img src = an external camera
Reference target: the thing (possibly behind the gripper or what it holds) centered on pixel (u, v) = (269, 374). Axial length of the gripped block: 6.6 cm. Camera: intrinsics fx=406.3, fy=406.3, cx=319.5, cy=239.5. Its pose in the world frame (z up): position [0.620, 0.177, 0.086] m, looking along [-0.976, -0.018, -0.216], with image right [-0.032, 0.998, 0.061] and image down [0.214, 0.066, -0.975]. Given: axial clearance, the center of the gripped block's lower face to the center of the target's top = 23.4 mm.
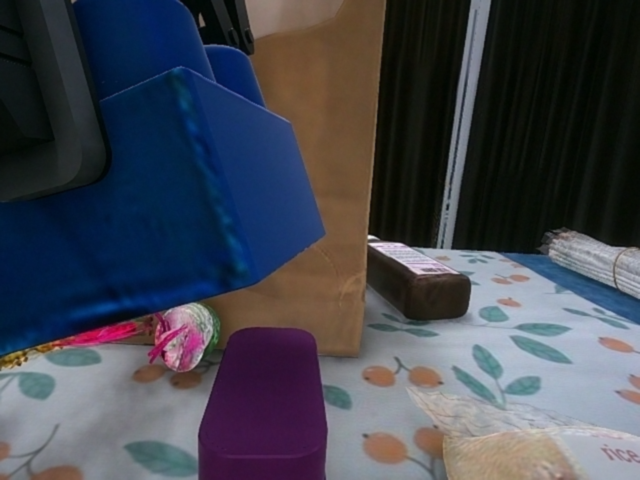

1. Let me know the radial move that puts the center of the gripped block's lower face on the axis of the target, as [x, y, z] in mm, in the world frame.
[-0.7, 21.0, 0.0]
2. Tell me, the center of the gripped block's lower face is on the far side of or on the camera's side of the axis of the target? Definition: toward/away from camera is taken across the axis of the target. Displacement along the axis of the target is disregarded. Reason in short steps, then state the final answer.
Lower end at (188, 285), target at (269, 374)
Gap along the axis ≈ 23.4 mm
Pushed straight on, it lands at (189, 369)
Its miss has a component of 8.8 px away from the camera
Scale that way ≈ 2.03 px/mm
Offset = 8.8 / 2.03 = 4.3 mm
Final answer: far side
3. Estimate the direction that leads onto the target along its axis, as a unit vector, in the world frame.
[0.00, 0.00, -1.00]
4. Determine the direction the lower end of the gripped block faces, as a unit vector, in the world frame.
[0.12, 0.36, -0.92]
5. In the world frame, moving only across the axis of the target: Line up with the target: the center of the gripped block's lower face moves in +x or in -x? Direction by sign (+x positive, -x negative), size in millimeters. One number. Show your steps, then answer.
Move right ≈ 20.6 mm, along [-0.24, 0.97, 0.00]
Move away from the camera ≈ -4.3 mm, along [-0.97, -0.24, 0.00]
x: 20.6 × -0.24 + -4.3 × -0.97 = -0.8 mm
Final answer: -0.8
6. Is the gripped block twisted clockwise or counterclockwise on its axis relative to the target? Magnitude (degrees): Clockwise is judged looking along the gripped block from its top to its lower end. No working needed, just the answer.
clockwise, 15°
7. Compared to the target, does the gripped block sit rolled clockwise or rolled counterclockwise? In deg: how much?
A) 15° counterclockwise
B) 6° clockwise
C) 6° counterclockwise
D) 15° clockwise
D
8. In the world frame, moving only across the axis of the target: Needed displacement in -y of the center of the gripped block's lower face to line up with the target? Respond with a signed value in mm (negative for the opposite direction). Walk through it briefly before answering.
Move right ≈ 20.6 mm, along [-0.24, 0.97, 0.00]
Move away from the camera ≈ -4.3 mm, along [-0.97, -0.24, 0.00]
y: 20.6 × 0.97 + -4.3 × -0.24 = 21.0 mm
Final answer: -21.0
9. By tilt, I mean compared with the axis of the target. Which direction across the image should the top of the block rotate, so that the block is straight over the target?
Right
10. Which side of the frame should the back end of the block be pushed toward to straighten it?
Right
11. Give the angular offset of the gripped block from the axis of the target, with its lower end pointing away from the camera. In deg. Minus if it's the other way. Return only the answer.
-12
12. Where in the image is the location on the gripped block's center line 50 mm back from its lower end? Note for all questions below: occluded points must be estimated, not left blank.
(120, 89)
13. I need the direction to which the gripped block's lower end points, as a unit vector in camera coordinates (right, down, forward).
[0.30, 0.95, 0.08]
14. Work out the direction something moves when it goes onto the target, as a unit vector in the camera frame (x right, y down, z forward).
[-0.06, 0.97, 0.22]
